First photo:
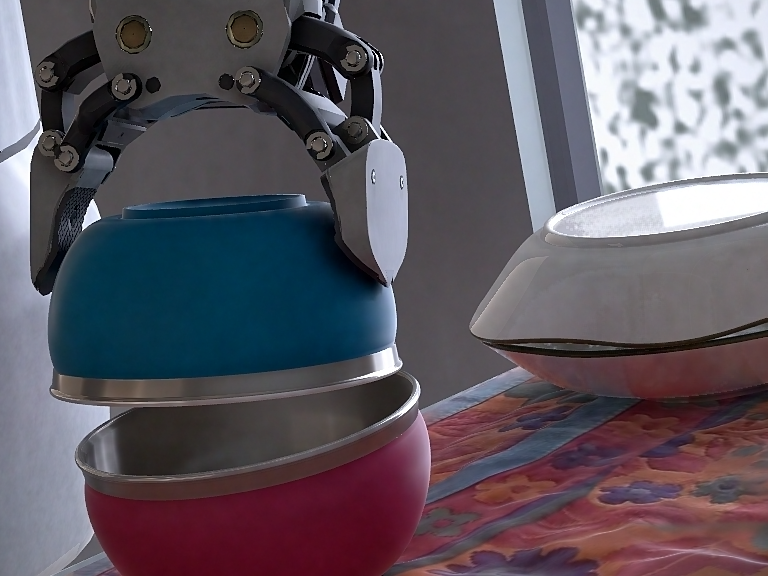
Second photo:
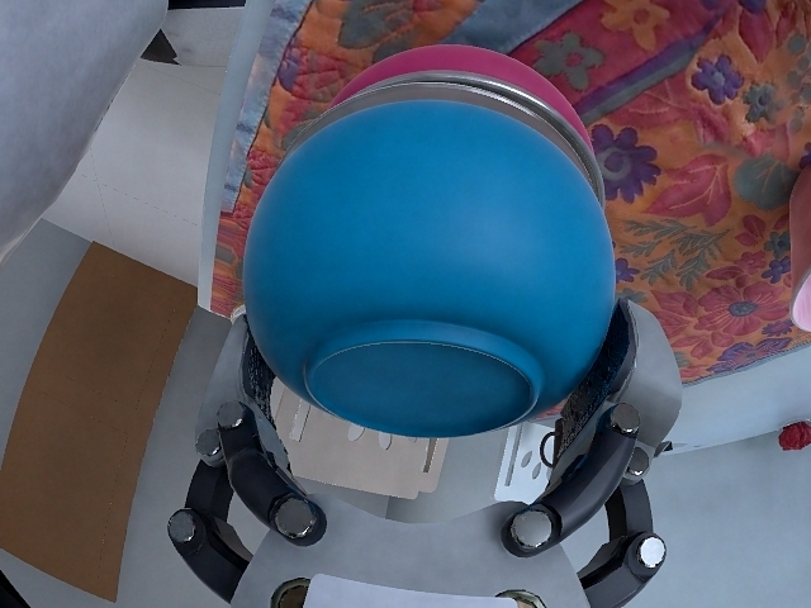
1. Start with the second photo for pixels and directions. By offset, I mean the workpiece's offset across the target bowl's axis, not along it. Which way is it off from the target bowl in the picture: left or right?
Left

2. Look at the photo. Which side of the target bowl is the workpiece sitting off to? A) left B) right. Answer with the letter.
A

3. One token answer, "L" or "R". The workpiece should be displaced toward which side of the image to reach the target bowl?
R

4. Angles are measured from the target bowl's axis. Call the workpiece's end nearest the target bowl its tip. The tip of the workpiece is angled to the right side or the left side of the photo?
It is angled to the left side.

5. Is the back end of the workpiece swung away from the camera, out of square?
No
